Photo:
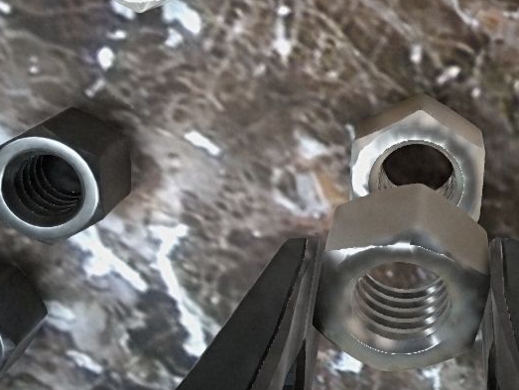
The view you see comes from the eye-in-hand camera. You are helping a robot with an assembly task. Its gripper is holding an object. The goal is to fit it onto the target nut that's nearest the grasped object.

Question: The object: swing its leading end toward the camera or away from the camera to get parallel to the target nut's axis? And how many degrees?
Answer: Away, 10 deg
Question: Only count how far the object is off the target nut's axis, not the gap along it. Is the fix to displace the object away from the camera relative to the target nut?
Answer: No
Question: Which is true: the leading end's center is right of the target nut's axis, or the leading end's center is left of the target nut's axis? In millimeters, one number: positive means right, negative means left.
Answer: -0.8
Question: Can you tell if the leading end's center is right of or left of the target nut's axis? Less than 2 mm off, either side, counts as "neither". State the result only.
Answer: neither
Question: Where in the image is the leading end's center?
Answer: (404, 248)
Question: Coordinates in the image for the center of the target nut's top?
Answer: (416, 184)
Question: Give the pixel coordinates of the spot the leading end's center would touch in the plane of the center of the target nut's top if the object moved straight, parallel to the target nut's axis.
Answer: (409, 208)
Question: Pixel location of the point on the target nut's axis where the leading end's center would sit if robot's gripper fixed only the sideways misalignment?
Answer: (412, 222)
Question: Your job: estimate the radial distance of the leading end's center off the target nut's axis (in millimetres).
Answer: 4.8 mm
